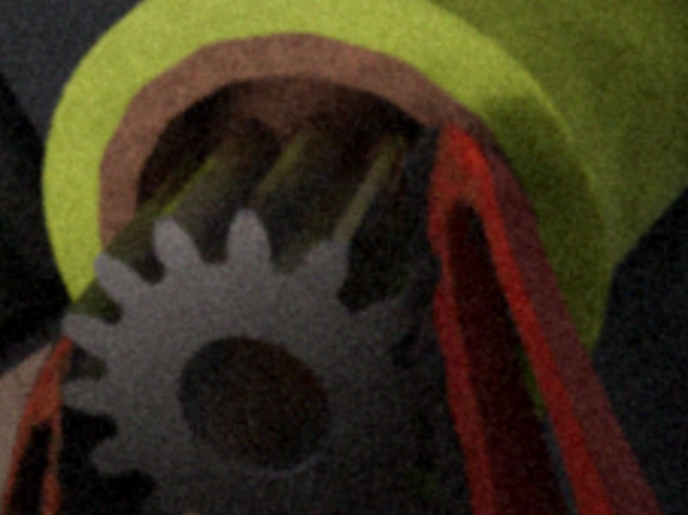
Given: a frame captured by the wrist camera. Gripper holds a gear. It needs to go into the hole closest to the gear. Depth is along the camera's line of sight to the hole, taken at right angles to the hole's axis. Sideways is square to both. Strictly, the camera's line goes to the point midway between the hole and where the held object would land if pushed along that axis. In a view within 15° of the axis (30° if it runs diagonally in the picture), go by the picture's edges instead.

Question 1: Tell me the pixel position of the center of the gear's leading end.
(325, 279)
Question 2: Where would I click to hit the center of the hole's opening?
(309, 246)
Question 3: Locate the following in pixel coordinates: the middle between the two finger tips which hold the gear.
(287, 279)
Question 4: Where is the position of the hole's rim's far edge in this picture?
(244, 377)
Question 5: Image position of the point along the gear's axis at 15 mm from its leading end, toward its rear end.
(286, 350)
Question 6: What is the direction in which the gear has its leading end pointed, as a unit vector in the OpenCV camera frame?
[0.28, -0.33, 0.90]
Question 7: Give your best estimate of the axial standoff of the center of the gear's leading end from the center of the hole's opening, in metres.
0.002
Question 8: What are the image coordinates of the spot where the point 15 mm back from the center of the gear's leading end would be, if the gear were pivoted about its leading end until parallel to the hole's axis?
(288, 356)
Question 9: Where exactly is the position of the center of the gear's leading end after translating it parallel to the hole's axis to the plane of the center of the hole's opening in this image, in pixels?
(329, 272)
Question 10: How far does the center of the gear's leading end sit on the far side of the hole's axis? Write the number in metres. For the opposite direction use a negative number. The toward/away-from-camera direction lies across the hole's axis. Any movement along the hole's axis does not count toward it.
0.002
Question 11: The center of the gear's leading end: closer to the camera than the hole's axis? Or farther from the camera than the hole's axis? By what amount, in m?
0.002 m farther
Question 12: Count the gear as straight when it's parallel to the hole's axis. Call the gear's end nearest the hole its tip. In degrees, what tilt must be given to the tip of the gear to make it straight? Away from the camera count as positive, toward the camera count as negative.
-2°
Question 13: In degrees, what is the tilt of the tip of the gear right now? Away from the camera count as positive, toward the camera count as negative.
+2°
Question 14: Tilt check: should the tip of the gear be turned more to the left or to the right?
left
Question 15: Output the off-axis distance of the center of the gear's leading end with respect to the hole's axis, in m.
0.004
